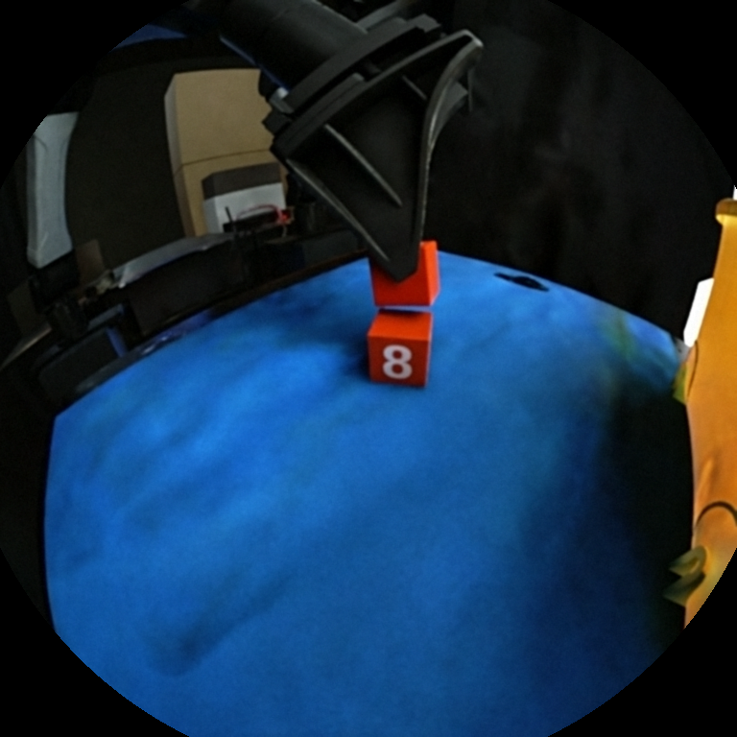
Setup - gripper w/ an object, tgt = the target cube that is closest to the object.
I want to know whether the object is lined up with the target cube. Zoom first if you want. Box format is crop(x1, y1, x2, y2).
crop(340, 240, 470, 370)
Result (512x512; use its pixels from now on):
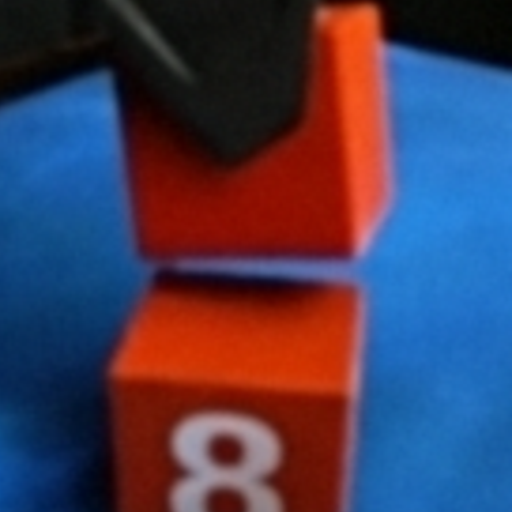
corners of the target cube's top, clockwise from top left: [154, 265], [364, 279], [353, 391], [104, 371]
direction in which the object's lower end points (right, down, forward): [0.14, 0.86, 0.48]
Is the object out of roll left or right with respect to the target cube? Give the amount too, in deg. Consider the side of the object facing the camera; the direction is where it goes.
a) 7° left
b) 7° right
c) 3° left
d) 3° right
a
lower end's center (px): [271, 230]
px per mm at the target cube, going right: 7.7
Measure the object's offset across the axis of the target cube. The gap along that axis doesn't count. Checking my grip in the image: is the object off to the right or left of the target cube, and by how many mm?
Right, 3.6 mm
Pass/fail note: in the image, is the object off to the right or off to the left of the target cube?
Off to the right
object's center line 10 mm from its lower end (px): [264, 161]
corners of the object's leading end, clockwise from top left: [135, 264], [202, 204], [391, 203], [357, 264]
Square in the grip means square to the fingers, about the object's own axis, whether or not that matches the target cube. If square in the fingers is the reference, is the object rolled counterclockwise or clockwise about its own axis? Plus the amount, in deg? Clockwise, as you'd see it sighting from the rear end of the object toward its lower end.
clockwise, 10°
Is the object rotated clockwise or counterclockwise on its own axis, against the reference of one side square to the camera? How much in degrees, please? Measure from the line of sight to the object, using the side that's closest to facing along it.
clockwise, 16°
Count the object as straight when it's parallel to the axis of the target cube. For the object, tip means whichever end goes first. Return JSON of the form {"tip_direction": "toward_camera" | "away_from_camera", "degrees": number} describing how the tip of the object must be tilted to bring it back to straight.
{"tip_direction": "away_from_camera", "degrees": 8}
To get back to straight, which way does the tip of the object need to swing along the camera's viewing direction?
Away from the camera
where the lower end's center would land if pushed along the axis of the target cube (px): [271, 265]
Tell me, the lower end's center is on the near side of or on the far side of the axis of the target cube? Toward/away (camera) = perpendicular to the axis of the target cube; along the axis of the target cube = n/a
far side
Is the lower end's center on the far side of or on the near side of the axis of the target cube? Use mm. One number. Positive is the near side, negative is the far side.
-16.8
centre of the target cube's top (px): [244, 321]
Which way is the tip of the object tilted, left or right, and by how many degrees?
Right, 5 degrees
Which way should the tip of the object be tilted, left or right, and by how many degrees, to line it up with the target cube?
Left, 5 degrees
